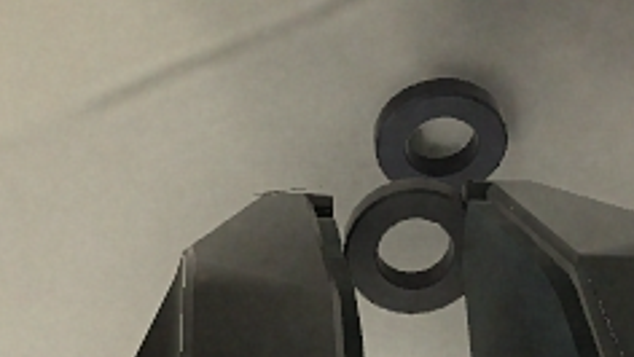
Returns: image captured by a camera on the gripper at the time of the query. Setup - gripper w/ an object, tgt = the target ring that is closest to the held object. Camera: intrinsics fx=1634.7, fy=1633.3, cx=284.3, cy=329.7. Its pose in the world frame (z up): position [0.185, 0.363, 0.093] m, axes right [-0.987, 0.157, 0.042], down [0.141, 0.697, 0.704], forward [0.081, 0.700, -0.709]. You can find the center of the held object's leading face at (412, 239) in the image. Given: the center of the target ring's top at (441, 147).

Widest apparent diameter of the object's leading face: 141 px
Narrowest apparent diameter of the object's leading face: 124 px
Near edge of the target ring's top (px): (433, 94)
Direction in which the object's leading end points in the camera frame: [-0.02, -0.51, 0.86]
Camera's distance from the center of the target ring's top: 11.7 cm
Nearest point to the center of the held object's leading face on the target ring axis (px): (456, 231)
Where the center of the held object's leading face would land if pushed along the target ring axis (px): (400, 155)
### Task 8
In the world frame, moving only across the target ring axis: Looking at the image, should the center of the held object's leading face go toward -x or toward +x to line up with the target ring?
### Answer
-x
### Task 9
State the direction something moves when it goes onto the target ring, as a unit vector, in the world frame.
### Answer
[0.00, 0.00, -1.00]
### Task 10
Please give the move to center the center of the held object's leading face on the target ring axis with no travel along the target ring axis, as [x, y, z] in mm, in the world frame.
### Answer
[-3.0, -0.2, 0.0]
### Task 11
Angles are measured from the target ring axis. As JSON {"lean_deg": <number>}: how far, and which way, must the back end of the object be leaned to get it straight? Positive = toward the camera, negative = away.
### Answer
{"lean_deg": -14.1}
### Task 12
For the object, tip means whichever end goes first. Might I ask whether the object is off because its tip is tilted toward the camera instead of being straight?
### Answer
No
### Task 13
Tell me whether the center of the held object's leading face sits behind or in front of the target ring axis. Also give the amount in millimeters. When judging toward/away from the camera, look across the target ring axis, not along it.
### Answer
Behind, 0.1 mm
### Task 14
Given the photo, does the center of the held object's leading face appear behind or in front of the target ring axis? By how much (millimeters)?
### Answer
Behind, 0.1 mm
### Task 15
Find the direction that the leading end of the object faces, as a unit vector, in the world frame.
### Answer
[0.01, 0.24, -0.97]
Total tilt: 14.1 degrees
